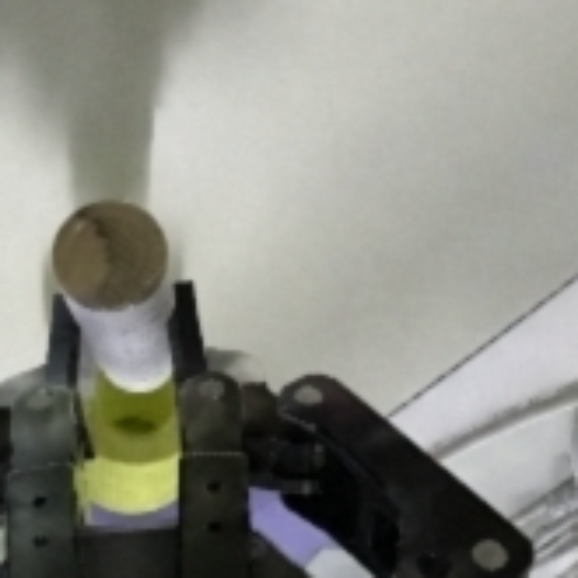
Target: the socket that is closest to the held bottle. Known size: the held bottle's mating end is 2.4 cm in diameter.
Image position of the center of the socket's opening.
(135, 399)
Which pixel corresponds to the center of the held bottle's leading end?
(139, 357)
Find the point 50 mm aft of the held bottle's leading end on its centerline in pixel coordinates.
(122, 294)
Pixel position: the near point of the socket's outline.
(133, 435)
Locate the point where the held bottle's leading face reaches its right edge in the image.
(176, 358)
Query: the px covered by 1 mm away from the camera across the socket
2.8
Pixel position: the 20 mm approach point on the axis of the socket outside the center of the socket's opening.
(137, 363)
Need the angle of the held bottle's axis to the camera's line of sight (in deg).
17°
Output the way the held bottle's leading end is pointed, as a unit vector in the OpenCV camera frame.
[0.13, 0.24, 0.96]
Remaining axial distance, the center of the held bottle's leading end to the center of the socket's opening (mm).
23 mm
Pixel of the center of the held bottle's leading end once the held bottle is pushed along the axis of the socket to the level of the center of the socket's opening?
(136, 399)
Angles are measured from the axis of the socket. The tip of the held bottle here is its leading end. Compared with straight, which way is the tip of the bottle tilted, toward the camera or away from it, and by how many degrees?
Away from the camera, 18°
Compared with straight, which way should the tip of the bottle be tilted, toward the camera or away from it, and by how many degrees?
Toward the camera, 18°
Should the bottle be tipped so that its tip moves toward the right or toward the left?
Its tip should move toward the left.
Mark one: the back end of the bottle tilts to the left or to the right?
left
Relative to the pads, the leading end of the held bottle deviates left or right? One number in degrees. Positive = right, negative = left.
0
